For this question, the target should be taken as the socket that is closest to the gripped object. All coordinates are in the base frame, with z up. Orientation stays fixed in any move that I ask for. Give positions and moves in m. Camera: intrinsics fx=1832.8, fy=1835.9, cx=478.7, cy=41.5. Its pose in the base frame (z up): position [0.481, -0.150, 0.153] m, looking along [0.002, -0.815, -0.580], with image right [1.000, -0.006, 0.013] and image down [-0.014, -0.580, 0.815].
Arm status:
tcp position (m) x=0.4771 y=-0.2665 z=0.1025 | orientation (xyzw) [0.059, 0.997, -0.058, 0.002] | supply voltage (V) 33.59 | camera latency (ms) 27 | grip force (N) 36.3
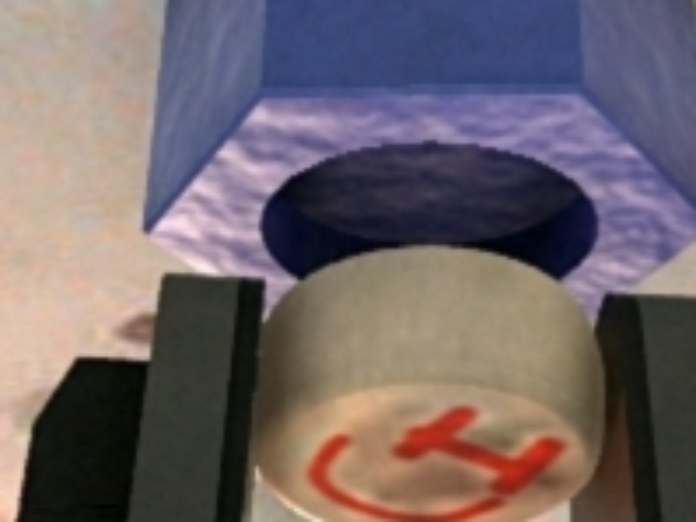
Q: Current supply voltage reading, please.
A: 33.59 V
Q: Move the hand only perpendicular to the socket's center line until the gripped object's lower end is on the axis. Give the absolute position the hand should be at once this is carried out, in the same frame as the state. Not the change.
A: x=0.4771 y=-0.2710 z=0.1025
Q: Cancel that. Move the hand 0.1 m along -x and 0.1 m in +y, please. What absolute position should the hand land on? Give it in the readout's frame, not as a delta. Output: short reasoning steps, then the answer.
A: Now at x=0.4771 y=-0.2665 z=0.1025
Move by x=-0.1000 y=0.1000 z=0.0000
x: 0.4771 - 0.1000 = 0.3771
y: -0.2665 + 0.1000 = -0.1665
z: 0.1025 + 0.0000 = 0.1025
Answer: x=0.3771 y=-0.1665 z=0.1025
